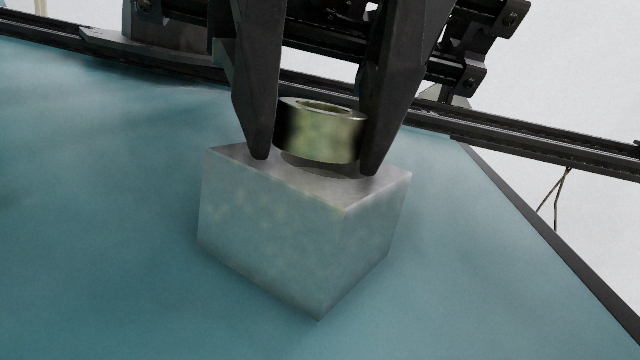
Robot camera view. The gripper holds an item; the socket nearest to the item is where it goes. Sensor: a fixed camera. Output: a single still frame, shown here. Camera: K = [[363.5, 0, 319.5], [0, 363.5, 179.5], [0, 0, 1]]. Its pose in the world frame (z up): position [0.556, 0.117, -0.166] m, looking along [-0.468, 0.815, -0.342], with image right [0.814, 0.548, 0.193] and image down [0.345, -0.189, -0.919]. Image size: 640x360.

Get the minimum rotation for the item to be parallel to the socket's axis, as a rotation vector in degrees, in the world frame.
[2, 1, 0]

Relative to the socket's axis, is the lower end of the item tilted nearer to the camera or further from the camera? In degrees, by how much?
2° nearer

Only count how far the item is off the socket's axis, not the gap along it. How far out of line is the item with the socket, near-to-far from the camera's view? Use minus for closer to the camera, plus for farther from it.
-3.6 mm

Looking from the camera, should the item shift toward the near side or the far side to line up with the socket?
Far side

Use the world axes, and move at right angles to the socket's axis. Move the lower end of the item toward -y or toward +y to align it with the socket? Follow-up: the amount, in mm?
5.1 mm +y

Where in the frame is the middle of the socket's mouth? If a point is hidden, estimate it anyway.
(326, 161)

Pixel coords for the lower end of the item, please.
(315, 149)

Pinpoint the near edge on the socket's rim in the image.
(324, 176)

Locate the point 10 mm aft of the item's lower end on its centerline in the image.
(322, 114)

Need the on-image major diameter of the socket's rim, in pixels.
93

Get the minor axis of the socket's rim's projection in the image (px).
27

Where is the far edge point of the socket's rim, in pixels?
(328, 149)

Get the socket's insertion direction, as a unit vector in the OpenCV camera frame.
[-0.19, 0.92, 0.34]

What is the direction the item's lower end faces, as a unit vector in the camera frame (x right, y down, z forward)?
[-0.20, 0.93, 0.30]

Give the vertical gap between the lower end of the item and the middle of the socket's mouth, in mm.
3.9

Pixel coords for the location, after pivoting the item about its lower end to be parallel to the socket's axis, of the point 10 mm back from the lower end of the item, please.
(322, 114)

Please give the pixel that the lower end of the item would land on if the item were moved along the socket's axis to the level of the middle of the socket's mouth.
(312, 162)
